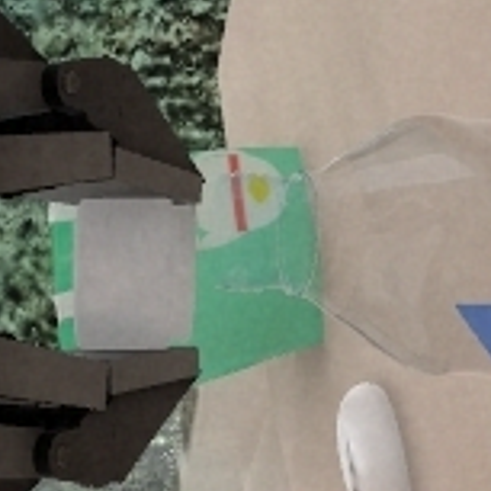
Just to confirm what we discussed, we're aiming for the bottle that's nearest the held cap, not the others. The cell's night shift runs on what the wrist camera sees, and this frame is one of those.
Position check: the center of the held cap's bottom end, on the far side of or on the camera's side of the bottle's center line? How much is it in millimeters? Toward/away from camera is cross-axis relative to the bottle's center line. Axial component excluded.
Unclear from this view: probably between 5.0 mm to the camera's side and 9.0 mm to the far side. A closer look or another angle would help.

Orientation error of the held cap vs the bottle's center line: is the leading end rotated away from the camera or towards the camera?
Towards
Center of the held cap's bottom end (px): [188, 273]
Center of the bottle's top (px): [227, 231]
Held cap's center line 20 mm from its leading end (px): [97, 273]
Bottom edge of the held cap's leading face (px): [187, 340]
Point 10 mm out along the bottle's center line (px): [183, 230]
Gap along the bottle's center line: 8.9 mm
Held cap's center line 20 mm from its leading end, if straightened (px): [97, 273]
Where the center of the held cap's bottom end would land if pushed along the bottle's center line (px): [228, 273]
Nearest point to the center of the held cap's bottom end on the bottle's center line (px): [188, 230]
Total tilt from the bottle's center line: 4 degrees
